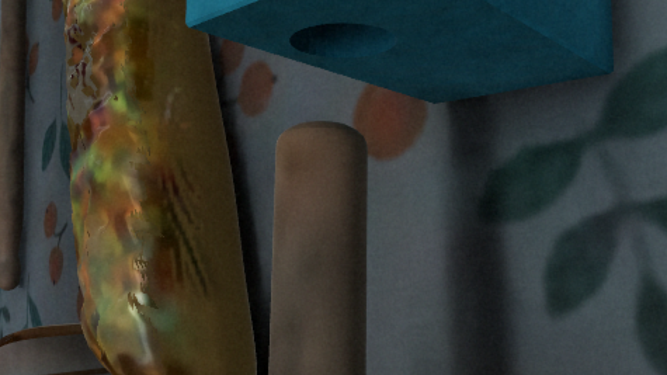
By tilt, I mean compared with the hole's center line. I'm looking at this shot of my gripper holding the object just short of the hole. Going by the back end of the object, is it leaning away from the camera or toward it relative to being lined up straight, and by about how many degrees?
Toward the camera, 4°
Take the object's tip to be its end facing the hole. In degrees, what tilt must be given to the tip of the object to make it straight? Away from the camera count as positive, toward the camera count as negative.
-4°
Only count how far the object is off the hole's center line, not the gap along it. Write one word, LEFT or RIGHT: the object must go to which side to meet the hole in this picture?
RIGHT
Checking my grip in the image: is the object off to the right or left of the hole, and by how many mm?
Left, 3.3 mm
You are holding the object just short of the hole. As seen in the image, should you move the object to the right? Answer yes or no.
Yes
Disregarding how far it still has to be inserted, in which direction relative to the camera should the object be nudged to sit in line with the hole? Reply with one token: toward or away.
toward
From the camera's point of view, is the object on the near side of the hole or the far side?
The far side.
